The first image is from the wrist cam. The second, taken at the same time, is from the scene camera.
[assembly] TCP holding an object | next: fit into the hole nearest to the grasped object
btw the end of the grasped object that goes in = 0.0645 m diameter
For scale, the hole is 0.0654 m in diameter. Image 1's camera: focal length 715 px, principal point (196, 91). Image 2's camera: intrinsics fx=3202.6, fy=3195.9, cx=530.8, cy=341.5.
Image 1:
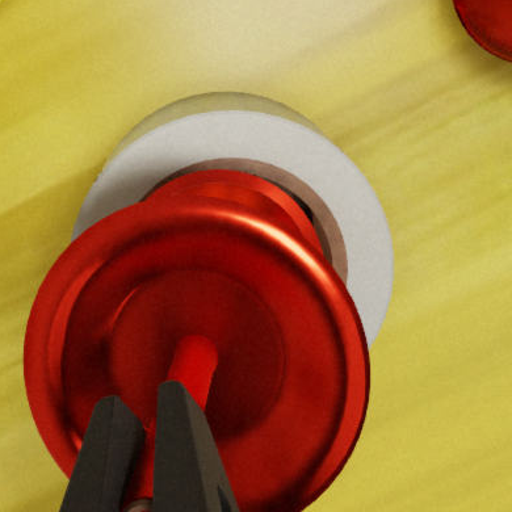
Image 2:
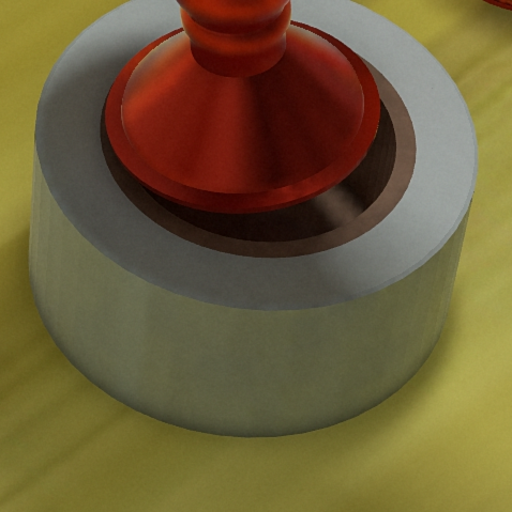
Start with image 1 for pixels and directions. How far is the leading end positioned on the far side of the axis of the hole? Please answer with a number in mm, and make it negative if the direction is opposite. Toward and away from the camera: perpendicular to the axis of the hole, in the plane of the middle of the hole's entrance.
-2.8
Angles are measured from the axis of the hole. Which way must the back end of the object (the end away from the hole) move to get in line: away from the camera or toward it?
Away from the camera
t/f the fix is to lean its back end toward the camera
false
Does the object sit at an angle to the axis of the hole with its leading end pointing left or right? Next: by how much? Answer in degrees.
Right, 6 deg
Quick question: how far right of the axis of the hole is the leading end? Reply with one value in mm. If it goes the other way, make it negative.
-3.3
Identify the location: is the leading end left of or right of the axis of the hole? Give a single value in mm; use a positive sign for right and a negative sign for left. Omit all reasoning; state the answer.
-3.3
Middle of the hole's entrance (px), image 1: (231, 272)
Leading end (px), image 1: (220, 271)
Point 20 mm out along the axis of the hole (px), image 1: (234, 297)
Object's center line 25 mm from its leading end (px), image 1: (213, 295)
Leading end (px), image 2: (243, 115)
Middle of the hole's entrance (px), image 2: (259, 136)
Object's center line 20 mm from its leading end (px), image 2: (239, 53)
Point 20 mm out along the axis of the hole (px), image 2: (266, 78)
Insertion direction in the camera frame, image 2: [-0.15, 0.61, 0.77]
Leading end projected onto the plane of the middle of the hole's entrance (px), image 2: (241, 131)
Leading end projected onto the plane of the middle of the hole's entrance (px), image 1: (219, 264)
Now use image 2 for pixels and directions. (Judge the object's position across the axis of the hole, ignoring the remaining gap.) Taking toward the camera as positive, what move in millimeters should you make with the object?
0.8 mm
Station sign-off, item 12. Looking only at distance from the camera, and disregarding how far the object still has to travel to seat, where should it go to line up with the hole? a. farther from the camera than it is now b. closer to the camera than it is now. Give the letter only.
b
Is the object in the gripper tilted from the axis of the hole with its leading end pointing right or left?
Right
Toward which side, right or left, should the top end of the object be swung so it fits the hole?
right
